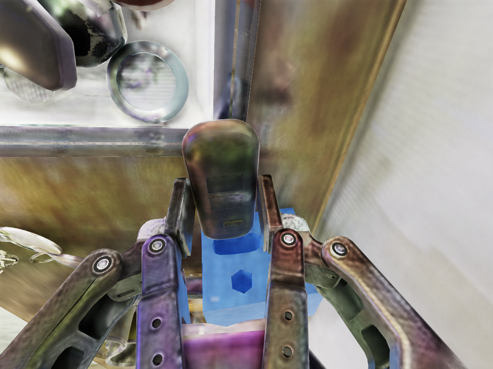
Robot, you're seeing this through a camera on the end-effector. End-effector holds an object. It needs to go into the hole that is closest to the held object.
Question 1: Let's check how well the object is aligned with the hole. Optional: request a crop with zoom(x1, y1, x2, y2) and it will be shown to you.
zoom(110, 60, 380, 330)
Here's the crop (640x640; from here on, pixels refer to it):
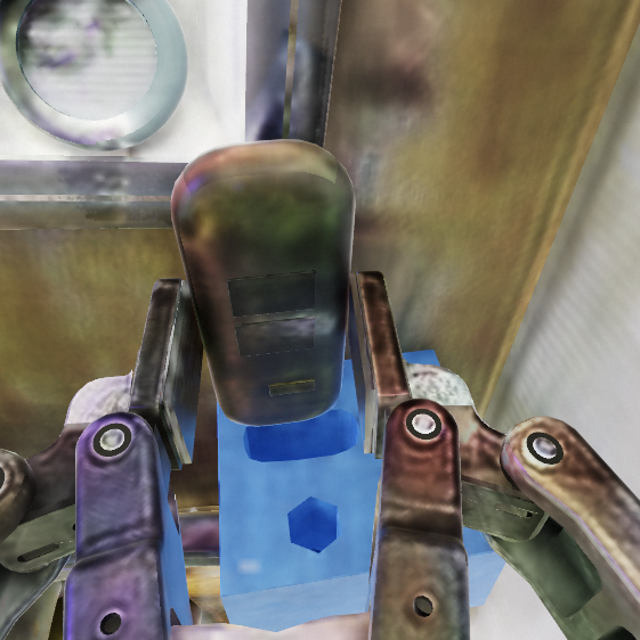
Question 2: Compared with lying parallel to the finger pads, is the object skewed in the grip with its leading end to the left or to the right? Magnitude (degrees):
0°
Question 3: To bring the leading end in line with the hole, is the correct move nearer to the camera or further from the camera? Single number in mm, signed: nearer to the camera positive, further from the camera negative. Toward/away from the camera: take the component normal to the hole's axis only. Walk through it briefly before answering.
Leading end at [281, 411], hole at [301, 436]
Gap along the axis ≈ 25.4 mm
Pushed straight in, it lands at [286, 456]
Its miss has a component of 18.9 px nearer to the camera
Scale that way ≈ 2.57 px/mm
Offset = 18.9 / 2.57 = 7.4 mm
=> -7.4
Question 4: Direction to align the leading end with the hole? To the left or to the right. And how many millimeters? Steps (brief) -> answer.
Leading end at [281, 411], hole at [301, 436]
Gap along the axis ≈ 25.4 mm
Pushed straight in, it lands at [286, 456]
Its miss has a component of 17.2 px to the left
Scale that way ≈ 2.95 px/mm
Offset = 17.2 / 2.95 = 5.8 mm
=> right, 5.8 mm
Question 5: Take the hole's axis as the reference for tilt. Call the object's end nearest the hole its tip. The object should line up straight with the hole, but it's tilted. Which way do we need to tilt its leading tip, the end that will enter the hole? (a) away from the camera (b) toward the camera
b
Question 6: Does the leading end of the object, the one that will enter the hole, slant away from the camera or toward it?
away
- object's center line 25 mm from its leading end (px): [277, 365]
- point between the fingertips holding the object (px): [273, 301]
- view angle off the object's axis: 29°
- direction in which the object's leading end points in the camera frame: [-0.01, 0.66, 0.75]
